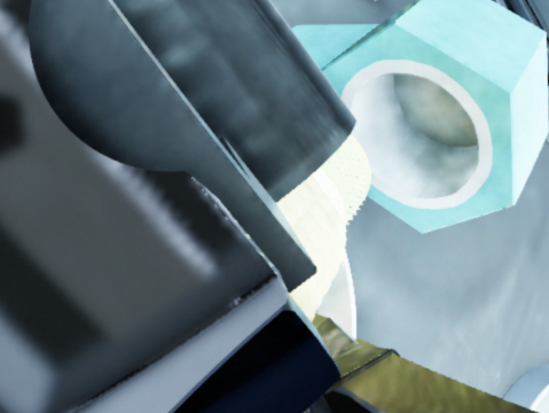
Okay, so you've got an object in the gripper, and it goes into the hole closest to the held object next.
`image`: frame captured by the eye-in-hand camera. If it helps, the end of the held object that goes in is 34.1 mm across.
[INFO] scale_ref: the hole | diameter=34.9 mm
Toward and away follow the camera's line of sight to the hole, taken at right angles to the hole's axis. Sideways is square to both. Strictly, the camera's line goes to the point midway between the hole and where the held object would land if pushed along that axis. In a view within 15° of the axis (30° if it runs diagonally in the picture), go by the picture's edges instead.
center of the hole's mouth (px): x=411, y=139
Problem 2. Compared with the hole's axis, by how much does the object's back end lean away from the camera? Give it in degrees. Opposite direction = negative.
-3
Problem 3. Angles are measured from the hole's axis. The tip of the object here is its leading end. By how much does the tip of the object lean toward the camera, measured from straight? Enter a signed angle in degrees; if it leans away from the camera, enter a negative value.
-3°
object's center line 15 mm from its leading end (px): x=285, y=202
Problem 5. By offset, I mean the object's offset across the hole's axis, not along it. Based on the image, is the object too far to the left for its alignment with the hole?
Yes
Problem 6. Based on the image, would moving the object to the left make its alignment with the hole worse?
Yes
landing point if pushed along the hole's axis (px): x=368, y=116
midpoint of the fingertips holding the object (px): x=213, y=244
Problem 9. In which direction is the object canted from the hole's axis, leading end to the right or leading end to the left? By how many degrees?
left, 4°
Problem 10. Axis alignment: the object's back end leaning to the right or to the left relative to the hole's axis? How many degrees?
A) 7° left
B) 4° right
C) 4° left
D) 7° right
B
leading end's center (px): x=320, y=162
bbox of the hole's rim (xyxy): [349, 72, 478, 198]
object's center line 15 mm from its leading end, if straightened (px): x=280, y=200
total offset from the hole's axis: 12.2 mm
